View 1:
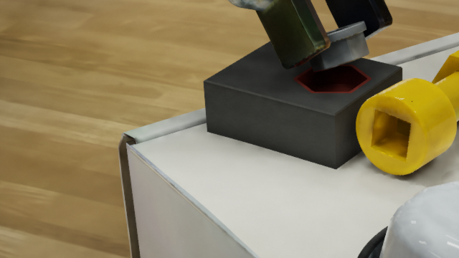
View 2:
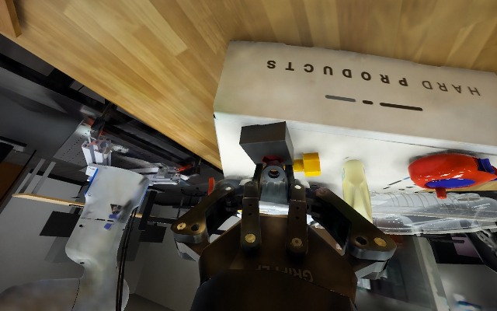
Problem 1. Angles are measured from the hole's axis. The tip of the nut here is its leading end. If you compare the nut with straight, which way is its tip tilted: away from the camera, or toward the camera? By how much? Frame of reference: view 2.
Away from the camera, 27 degrees

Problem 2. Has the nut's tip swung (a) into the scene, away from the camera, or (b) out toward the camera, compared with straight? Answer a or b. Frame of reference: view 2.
a

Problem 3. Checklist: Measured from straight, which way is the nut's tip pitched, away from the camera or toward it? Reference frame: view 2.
The tip is pitched 27° away from the camera.

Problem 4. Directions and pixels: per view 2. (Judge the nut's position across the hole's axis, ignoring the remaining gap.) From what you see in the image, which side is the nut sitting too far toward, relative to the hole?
The right

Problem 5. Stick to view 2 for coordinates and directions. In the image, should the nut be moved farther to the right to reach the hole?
No

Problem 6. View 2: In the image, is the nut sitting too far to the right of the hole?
Yes

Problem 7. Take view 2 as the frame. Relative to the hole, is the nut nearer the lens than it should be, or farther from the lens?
Farther

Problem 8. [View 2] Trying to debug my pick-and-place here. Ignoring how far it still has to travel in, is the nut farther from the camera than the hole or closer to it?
Farther

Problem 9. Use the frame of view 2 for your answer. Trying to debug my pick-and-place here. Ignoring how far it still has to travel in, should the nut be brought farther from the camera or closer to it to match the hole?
Closer
